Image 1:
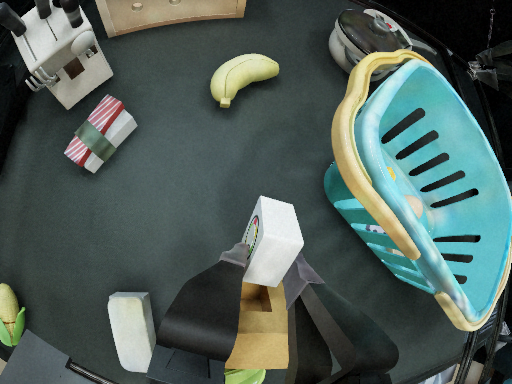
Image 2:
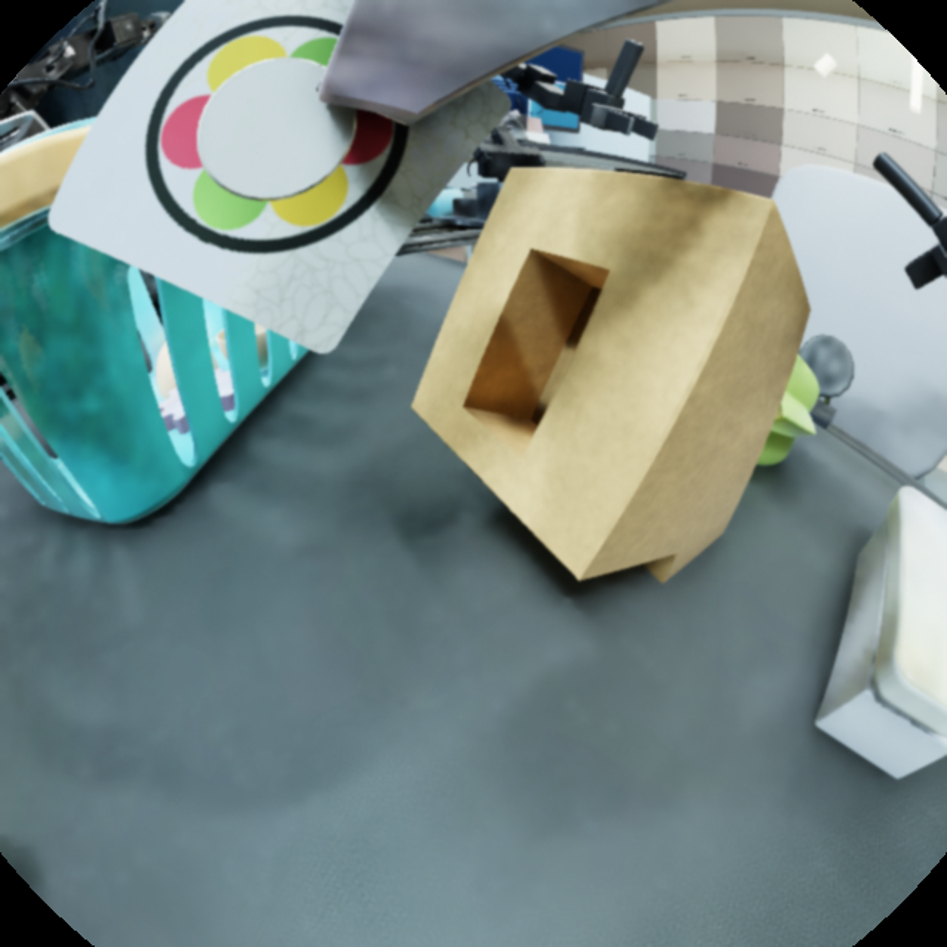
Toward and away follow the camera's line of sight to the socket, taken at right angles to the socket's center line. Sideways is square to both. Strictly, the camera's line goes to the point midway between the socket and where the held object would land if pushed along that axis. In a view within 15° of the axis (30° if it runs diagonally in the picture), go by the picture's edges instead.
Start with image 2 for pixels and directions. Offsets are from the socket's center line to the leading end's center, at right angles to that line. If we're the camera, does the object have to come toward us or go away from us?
away from us

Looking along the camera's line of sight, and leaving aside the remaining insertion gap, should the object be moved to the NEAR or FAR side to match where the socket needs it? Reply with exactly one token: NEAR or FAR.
FAR

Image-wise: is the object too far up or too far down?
Too far up

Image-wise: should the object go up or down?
Down

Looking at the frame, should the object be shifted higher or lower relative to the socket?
Lower

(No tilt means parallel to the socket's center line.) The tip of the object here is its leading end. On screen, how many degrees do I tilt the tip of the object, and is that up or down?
14°, up
